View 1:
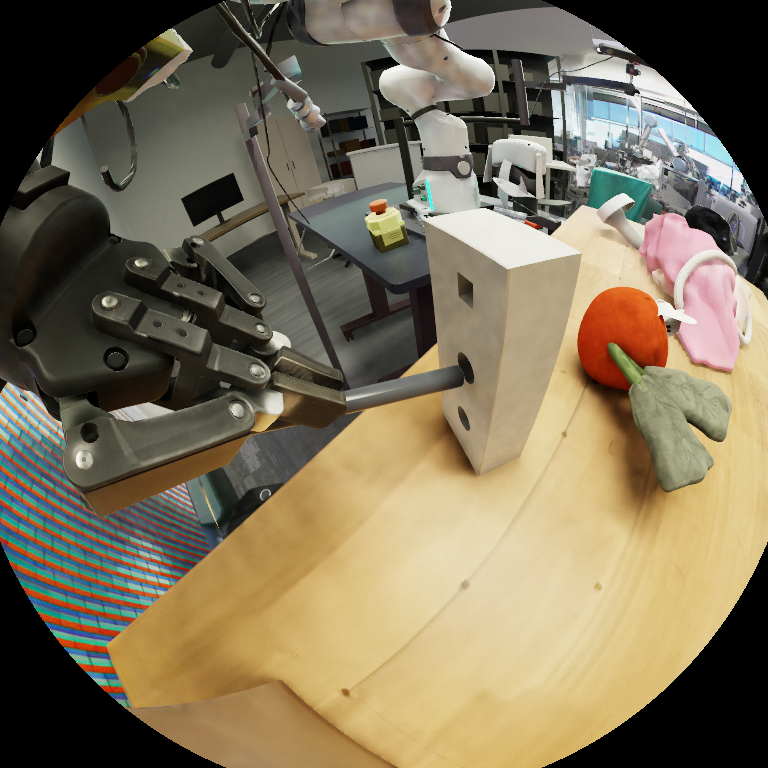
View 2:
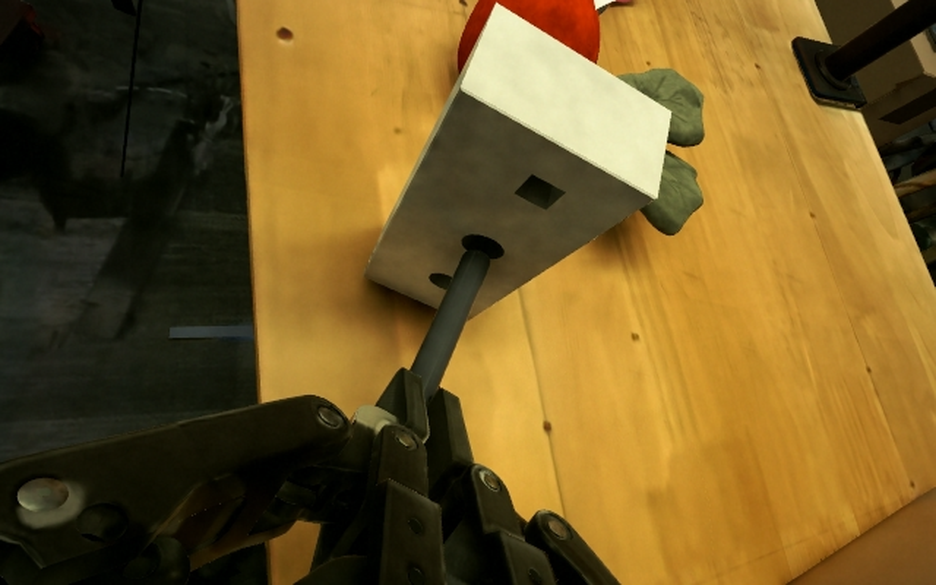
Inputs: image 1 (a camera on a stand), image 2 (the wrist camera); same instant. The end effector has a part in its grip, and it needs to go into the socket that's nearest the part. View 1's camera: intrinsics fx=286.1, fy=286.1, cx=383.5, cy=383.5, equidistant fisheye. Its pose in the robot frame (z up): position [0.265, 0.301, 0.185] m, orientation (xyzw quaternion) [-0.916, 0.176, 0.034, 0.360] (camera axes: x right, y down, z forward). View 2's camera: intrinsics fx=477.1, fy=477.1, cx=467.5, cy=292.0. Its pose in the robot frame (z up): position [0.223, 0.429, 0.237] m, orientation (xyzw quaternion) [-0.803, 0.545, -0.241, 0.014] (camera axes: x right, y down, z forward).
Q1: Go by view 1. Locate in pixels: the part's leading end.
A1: (461, 375)

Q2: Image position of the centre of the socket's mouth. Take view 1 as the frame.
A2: (465, 368)

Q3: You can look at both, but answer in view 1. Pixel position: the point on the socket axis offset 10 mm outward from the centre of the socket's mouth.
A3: (447, 375)

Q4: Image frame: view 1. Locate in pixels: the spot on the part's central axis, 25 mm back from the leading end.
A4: (413, 386)

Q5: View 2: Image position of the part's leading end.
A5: (478, 256)

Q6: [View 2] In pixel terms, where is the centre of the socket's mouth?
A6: (482, 247)

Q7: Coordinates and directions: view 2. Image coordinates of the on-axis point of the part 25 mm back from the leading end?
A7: (455, 308)

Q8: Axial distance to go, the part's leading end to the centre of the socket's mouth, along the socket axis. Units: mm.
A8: 2.5 mm

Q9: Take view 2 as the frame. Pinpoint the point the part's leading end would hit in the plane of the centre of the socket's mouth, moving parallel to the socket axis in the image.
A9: (480, 250)

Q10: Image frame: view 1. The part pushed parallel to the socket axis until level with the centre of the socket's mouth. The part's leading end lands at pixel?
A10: (465, 373)

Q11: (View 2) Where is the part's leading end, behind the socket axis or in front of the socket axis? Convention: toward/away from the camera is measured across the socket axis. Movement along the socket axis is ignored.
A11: Behind

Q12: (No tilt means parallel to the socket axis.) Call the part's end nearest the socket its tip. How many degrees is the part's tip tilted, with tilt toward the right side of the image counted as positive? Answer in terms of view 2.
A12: 4°

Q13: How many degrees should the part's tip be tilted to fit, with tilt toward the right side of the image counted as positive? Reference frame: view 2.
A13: -4°

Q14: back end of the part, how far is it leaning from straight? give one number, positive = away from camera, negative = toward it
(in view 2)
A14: -6°

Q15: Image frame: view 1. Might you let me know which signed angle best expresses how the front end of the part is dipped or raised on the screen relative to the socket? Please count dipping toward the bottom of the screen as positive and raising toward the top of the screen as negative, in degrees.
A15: +7°

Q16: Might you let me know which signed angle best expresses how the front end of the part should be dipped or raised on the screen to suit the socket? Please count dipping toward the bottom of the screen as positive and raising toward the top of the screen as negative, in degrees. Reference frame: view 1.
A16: -7°

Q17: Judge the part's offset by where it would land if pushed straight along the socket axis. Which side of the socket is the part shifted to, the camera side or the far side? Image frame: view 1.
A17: The far side, 2.3 mm.
